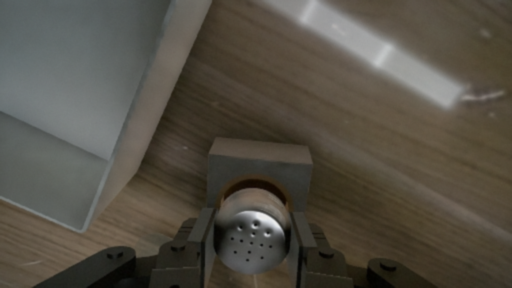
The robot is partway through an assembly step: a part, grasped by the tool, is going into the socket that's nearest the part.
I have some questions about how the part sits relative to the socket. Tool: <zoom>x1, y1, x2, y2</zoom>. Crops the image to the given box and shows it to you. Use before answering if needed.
<zoom>160, 120, 310, 270</zoom>
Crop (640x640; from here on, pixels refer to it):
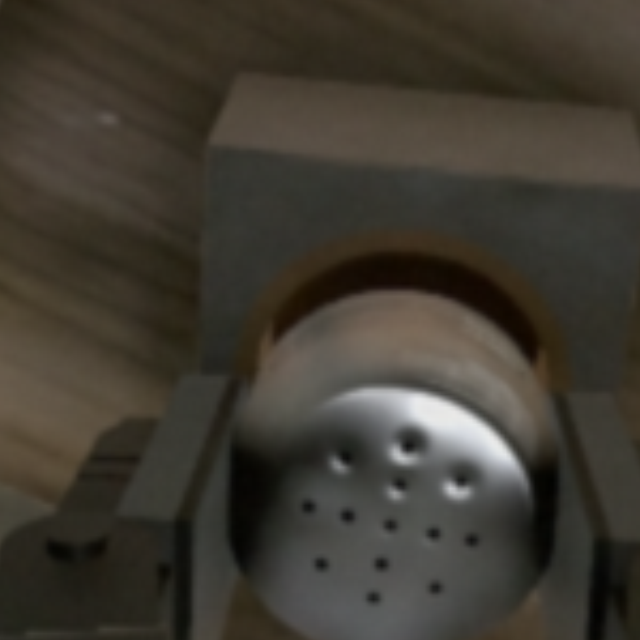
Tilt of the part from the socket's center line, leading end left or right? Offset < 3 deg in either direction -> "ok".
ok
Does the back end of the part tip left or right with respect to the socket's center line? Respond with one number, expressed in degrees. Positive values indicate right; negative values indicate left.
+1
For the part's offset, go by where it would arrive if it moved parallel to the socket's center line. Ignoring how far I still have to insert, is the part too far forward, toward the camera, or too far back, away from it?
It's too far forward.
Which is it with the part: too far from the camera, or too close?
Too close to the camera, 4 mm.
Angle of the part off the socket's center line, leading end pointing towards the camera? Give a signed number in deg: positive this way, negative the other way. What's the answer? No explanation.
-10
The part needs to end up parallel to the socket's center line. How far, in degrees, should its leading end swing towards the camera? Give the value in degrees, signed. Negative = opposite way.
+10
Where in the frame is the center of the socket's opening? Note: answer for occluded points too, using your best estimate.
(402, 380)
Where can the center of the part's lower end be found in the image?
(396, 434)
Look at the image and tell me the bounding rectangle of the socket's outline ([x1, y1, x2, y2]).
[258, 252, 545, 500]
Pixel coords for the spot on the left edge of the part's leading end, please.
(245, 422)
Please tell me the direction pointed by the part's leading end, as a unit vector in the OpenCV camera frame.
[0.02, -0.20, 0.98]
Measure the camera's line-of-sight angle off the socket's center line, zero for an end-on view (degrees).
32
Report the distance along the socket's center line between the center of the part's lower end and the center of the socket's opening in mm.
17 mm
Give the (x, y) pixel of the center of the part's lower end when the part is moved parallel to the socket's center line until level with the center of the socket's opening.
(402, 354)
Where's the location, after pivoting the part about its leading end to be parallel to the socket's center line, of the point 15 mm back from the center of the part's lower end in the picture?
(388, 520)
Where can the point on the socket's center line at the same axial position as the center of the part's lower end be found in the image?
(395, 462)
